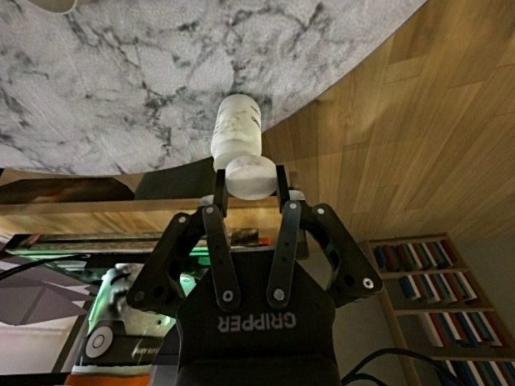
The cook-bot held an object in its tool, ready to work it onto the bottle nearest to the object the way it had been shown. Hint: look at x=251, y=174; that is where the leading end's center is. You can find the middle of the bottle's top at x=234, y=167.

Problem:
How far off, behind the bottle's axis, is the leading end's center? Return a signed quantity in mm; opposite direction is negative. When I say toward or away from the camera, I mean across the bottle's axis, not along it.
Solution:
-7

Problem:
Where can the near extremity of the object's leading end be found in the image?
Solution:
x=253, y=154

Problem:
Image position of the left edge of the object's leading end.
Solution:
x=225, y=172

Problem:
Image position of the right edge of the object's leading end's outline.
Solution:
x=277, y=175

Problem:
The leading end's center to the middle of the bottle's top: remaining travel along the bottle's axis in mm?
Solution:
13 mm

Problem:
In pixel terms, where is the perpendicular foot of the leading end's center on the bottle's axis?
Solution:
x=233, y=177

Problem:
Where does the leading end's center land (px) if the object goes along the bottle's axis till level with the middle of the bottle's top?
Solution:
x=251, y=164
